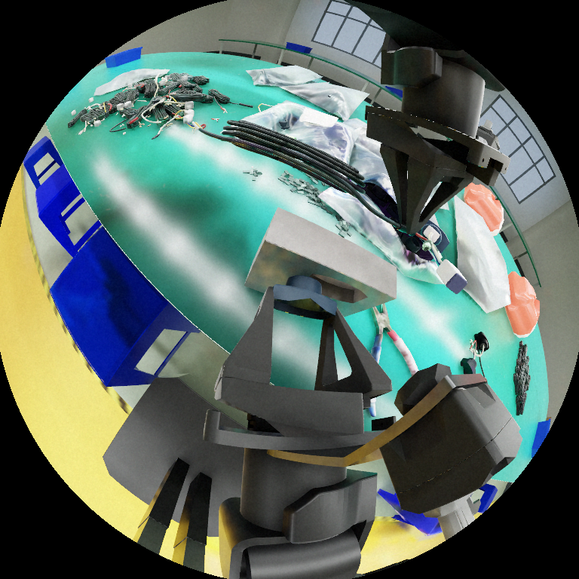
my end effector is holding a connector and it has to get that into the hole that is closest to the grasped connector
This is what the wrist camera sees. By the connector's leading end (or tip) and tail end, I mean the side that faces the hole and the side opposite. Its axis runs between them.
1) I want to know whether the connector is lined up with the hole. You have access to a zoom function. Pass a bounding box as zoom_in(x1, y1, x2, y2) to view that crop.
zoom_in(220, 140, 440, 360)
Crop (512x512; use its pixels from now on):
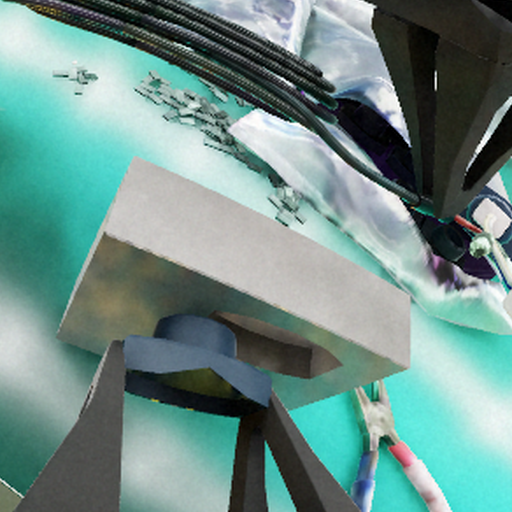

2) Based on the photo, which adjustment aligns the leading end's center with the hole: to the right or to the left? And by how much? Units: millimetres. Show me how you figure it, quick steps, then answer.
Leading end at x=196, y=329, hole at x=267, y=348
Gap along the axis ≈ 4.6 mm
Pushed straight in, it lands at x=199, y=317
Its miss has a component of 73.0 px to the left
Scale that way ≈ 2.83 px/mm
Offset = 73.0 / 2.83 = 25.8 mm
Answer: 25.8 mm right

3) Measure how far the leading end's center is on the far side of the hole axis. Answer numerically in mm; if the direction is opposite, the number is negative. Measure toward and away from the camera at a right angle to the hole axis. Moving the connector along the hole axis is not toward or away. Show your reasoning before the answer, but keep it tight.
Leading end at x=196, y=329, hole at x=267, y=348
Gap along the axis ≈ 4.6 mm
Pushed straight in, it lands at x=199, y=317
Its miss has a component of 17.3 px nearer to the camera
Scale that way ≈ 1.26 px/mm
Offset = 17.3 / 1.26 = 13.7 mm
Answer: -13.7

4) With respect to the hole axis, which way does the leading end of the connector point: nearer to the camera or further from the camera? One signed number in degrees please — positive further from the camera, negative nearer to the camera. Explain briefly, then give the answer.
Leading end at x=196, y=329
20 mm back along its center line: x=188, y=385
If it were straight, that would be at x=183, y=384
The difference has a component of 0.6 px further from the camera
At about 1.05 px/mm, that's 0.6 / 1.05 = 0.6 mm
Its tail end leans asin(0.6 / 20) = 2° that way, so its leading end points nearer to the camera
Answer: -2

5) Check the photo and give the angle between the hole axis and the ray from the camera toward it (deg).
65

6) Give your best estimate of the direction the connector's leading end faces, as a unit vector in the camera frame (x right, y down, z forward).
[0.16, -0.91, 0.37]

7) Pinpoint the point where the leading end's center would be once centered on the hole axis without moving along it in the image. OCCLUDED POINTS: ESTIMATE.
x=265, y=360
